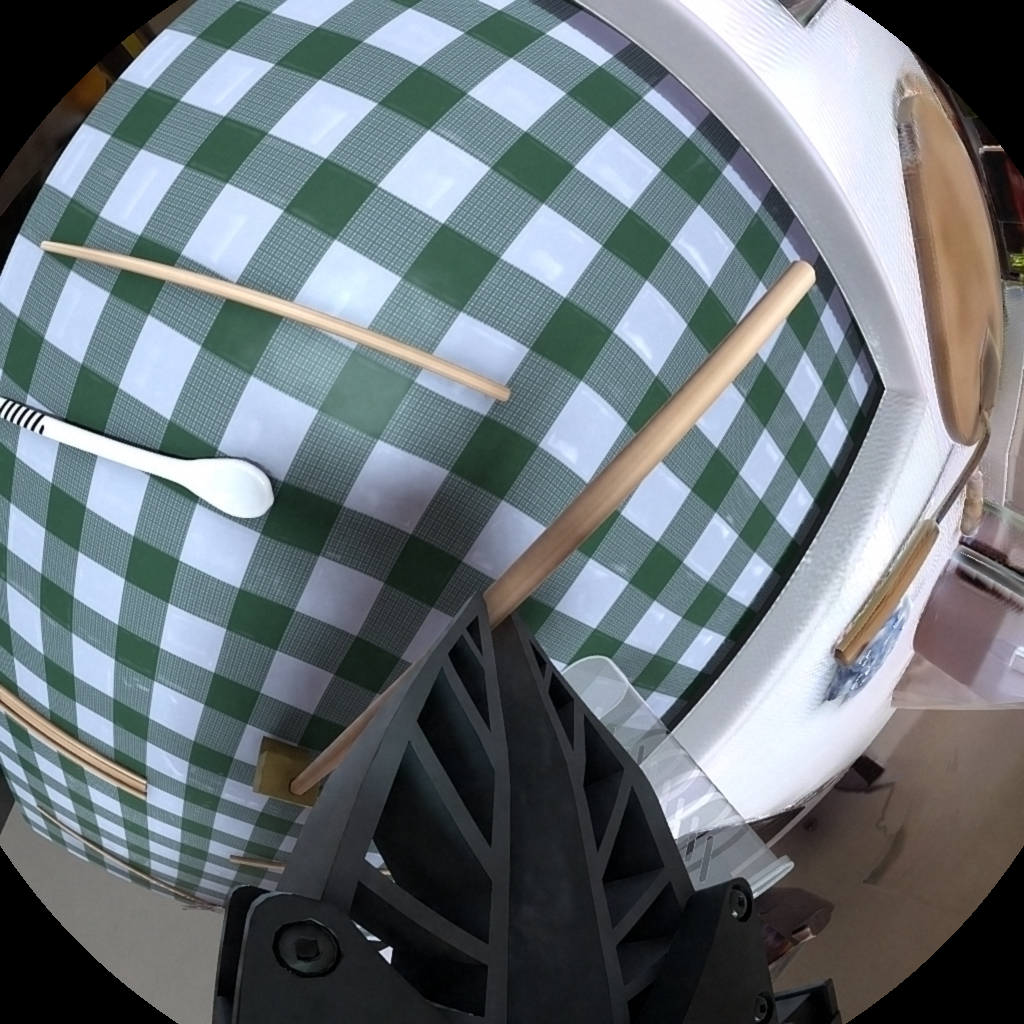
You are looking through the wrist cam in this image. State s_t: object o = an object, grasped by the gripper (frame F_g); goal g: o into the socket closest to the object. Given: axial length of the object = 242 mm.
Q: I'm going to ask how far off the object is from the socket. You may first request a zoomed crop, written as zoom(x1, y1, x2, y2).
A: zoom(240, 740, 340, 840)
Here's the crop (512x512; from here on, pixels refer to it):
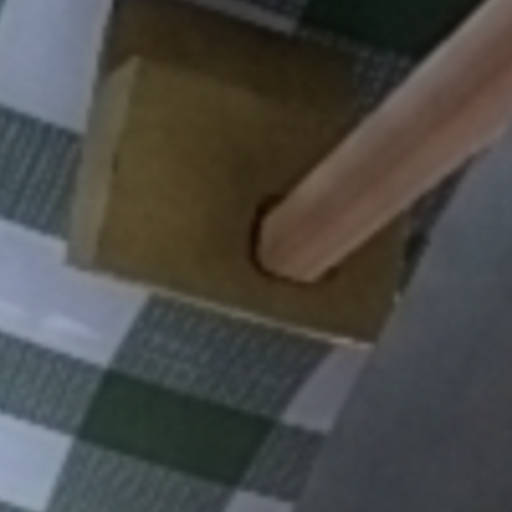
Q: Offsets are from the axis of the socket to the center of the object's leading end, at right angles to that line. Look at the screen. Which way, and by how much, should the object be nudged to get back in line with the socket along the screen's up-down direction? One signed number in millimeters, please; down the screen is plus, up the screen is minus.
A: -1.2 mm
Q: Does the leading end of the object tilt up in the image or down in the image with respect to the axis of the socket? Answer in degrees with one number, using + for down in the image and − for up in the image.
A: 11
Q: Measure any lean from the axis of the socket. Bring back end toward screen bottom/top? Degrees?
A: Toward screen bottom, 11°
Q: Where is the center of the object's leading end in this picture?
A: (288,249)
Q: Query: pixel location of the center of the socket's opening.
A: (296,241)
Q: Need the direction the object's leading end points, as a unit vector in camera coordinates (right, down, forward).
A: [-0.59, 0.68, 0.43]
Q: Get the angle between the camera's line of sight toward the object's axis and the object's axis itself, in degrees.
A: 17
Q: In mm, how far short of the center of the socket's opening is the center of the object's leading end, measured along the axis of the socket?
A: Unclear when looking along the axis: about 0 to 20 mm. A side view would help.
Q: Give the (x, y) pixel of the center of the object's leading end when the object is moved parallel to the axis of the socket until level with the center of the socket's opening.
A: (282,249)
